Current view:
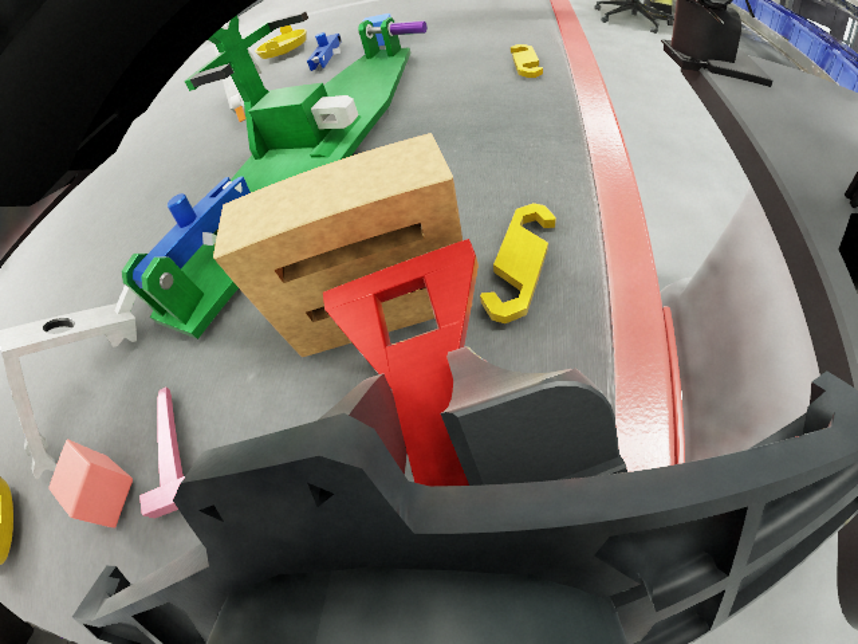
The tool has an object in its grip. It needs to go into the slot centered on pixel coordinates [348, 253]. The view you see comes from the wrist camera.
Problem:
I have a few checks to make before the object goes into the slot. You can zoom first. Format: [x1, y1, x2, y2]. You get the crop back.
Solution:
[210, 200, 560, 550]
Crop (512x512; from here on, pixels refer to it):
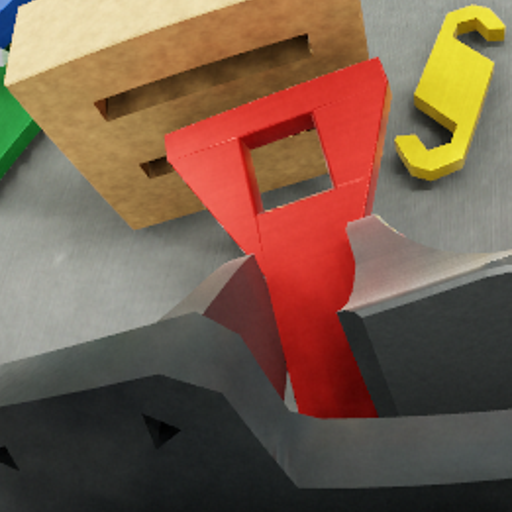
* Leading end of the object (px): x=272, y=102
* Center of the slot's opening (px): x=201, y=78
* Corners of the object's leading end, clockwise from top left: x=163, y=134, x=378, y=55, x=382, y=72, x=176, y=147
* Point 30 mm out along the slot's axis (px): x=215, y=167
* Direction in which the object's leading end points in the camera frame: [-0.25, -0.86, 0.44]
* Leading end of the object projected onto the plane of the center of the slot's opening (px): x=265, y=73
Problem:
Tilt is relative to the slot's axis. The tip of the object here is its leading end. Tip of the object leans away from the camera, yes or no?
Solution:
No
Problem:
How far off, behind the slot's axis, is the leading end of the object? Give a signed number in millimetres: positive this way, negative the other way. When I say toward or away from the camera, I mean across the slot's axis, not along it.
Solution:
3
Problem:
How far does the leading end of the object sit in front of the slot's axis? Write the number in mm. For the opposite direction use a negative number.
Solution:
-3
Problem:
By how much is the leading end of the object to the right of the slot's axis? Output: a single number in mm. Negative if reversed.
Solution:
17
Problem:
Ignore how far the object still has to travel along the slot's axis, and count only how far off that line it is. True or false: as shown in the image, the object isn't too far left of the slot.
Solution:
True
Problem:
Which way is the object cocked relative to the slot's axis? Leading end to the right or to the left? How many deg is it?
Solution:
Left, 1°
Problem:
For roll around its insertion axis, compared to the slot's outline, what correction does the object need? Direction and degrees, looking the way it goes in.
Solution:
Clockwise 6°
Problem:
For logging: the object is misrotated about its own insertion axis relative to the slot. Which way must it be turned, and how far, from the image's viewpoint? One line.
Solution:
clockwise 6 degrees
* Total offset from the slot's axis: 17 mm
